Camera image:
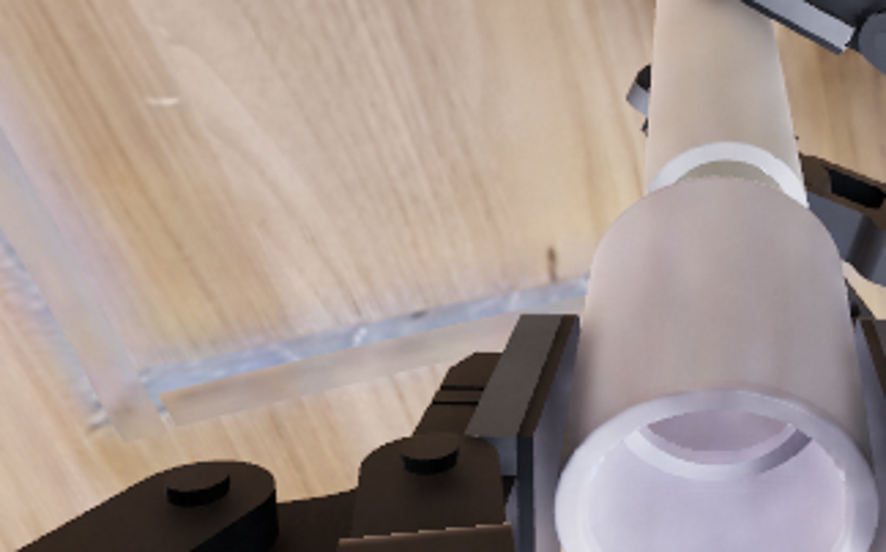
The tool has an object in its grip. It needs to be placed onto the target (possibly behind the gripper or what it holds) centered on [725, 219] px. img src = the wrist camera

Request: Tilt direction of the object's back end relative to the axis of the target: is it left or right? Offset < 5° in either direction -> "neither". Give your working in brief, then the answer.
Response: Leading end at [717, 285]
30 mm back along its center line: [717, 431]
If it were straight, that would be at [722, 421]
The difference has a component of 5.9 px left
At about 8.85 px/mm, that's 5.9 / 8.85 = 0.7 mm
Its back end leans asin(0.7 / 30) = 1° that way, so its leading end points right
Final answer: neither

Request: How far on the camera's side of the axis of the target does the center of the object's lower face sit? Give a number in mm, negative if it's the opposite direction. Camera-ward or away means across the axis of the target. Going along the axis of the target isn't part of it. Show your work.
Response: Leading end at [717, 285], target at [725, 219]
Gap along the axis ≈ 33.8 mm
Pushed straight on, it lands at [713, 176]
Its miss has a component of 43.4 px closer to the camera
Scale that way ≈ 5.61 px/mm
Offset = 43.4 / 5.61 = 7.7 mm
Final answer: 7.7

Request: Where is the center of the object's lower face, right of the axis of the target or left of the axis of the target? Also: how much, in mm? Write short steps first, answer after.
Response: Leading end at [717, 285], target at [725, 219]
Gap along the axis ≈ 33.8 mm
Pushed straight on, it lands at [713, 176]
Its miss has a component of 10.2 px left
Scale that way ≈ 6.29 px/mm
Offset = 10.2 / 6.29 = 1.6 mm
Final answer: 1.6 mm left

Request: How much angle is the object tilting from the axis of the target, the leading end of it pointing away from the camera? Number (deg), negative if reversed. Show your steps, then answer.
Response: Leading end at [717, 285]
30 mm back along its center line: [717, 431]
If it were straight, that would be at [722, 421]
The difference has a component of 10.5 px farther from the camera
At about 7.2 px/mm, that's 10.5 / 7.2 = 1.5 mm
Its back end leans asin(1.5 / 30) = 3° that way, so its leading end points closer to the camera
Final answer: -3
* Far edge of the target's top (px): [728, 291]
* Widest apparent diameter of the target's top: 167 px
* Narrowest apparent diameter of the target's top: 146 px
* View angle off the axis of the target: 28°
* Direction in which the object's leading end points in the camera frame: [-0.03, -0.48, 0.87]
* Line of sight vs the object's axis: 33°
